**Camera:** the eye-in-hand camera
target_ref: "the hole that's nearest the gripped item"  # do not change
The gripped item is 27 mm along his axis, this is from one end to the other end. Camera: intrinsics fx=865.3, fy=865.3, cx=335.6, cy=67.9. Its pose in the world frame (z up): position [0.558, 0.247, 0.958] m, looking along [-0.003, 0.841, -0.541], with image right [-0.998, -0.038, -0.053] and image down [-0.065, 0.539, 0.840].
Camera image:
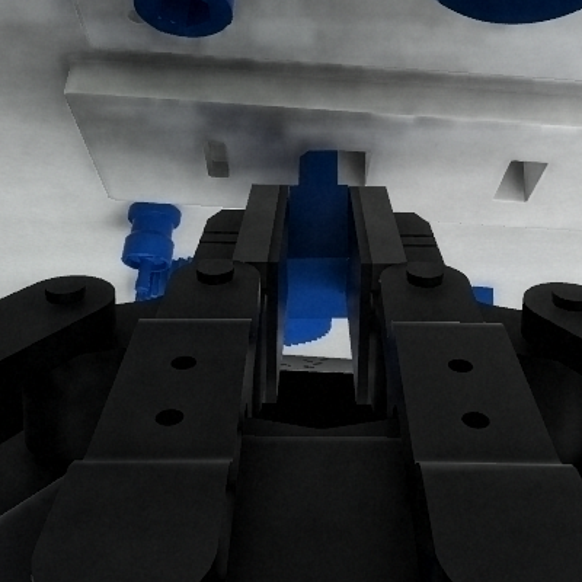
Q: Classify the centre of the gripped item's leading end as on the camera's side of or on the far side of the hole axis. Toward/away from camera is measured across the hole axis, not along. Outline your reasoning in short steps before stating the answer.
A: Leading end at (318, 176), hole at (344, 171)
Gap along the axis ≈ 3.0 mm
Pushed straight in, it lands at (319, 163)
Its miss has a component of 6.6 px towards the camera
Scale that way ≈ 2.1 px/mm
Offset = 6.6 / 2.1 = 3.1 mm
=> Camera's side
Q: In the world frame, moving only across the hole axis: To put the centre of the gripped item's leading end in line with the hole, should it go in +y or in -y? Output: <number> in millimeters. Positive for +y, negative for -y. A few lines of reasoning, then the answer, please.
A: Move right ≈ 5.3 mm, along [-1.00, -0.01, 0.00]
Move away from the camera ≈ 3.1 mm, along [-0.01, 1.00, 0.00]
y: 5.3 × -0.01 + 3.1 × 1.0 = 3.0 mm
=> +3.0
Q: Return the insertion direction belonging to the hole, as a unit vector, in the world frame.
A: [0.00, 0.00, -1.00]
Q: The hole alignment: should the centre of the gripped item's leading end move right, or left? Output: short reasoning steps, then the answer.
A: Leading end at (318, 176), hole at (344, 171)
Gap along the axis ≈ 3.0 mm
Pushed straight in, it lands at (319, 163)
Its miss has a component of 25.1 px left
Scale that way ≈ 4.74 px/mm
Offset = 25.1 / 4.74 = 5.3 mm
=> Right
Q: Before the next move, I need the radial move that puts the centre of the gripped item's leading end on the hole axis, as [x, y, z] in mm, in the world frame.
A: [-5.3, 3.1, 0.0]
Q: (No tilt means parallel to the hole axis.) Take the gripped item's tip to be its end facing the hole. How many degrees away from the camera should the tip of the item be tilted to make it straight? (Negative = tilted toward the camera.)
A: -13°
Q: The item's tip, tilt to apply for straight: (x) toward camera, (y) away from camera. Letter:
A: x
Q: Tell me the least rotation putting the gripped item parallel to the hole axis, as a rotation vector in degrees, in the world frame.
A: [-13, 3, 0]
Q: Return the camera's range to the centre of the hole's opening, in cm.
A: 18.5 cm
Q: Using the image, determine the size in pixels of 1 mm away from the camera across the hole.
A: 2.1
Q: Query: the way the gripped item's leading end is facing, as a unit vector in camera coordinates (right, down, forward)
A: [-0.01, -0.70, 0.71]
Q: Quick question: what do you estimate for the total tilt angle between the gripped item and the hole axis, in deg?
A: 13°
